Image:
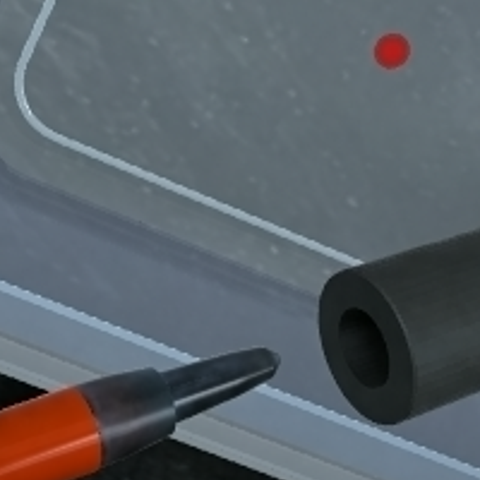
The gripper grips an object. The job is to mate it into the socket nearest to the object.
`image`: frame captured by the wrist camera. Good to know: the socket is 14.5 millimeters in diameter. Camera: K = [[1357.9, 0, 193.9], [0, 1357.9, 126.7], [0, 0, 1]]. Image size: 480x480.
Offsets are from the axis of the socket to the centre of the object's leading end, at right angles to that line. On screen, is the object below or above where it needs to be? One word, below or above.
above
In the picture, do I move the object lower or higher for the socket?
Move it lower in the picture.
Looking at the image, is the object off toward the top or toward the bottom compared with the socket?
It's off toward the top of the image.
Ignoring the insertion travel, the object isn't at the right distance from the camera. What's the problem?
It's too close to the camera.
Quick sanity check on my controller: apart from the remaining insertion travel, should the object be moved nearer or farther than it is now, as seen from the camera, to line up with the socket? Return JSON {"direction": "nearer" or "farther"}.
{"direction": "farther"}
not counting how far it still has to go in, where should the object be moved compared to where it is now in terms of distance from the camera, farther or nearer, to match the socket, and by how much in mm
farther, 3 mm
